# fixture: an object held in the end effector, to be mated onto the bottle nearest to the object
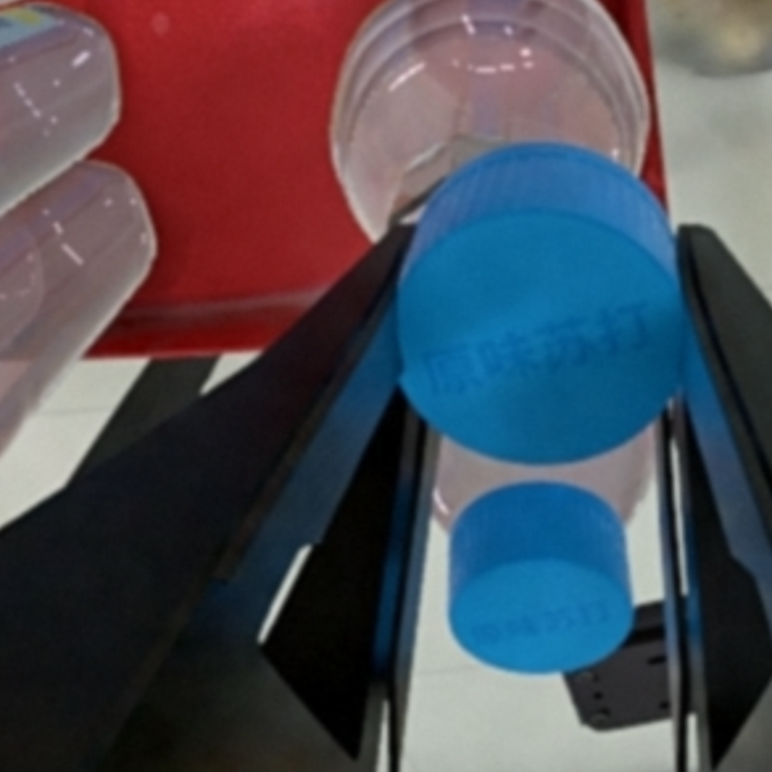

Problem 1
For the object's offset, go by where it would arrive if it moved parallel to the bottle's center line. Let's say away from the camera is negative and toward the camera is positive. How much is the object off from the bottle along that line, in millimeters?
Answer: +3.5 mm
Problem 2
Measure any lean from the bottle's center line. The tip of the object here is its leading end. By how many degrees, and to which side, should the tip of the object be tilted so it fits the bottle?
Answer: 4° to the left
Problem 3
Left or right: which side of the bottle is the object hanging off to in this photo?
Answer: right
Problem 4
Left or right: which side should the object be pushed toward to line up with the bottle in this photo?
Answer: left
